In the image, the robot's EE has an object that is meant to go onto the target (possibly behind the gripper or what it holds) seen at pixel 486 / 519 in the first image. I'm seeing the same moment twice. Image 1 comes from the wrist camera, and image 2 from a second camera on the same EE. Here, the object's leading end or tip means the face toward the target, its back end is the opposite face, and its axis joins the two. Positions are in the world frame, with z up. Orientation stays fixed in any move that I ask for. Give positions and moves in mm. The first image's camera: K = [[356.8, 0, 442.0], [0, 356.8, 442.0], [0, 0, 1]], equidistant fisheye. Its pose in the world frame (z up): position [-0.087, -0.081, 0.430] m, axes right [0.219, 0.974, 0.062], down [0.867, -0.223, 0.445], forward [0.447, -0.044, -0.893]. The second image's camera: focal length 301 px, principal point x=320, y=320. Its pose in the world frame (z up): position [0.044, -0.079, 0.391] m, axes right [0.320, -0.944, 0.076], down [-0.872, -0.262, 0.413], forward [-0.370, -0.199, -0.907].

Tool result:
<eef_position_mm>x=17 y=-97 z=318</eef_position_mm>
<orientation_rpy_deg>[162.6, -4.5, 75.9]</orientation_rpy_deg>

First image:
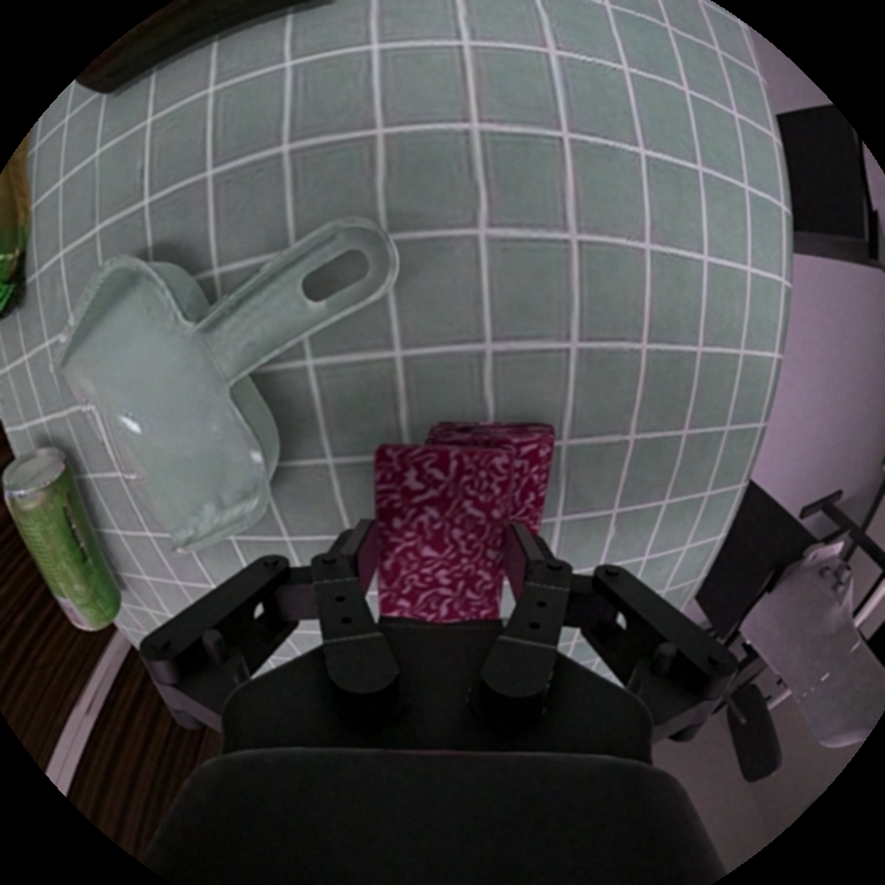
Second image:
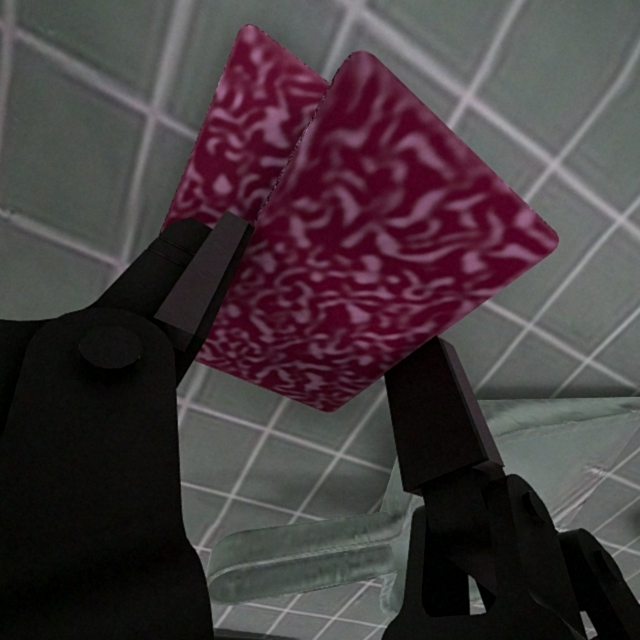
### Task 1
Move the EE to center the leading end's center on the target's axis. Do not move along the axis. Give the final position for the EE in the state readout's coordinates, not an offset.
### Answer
x=23 y=-75 z=318
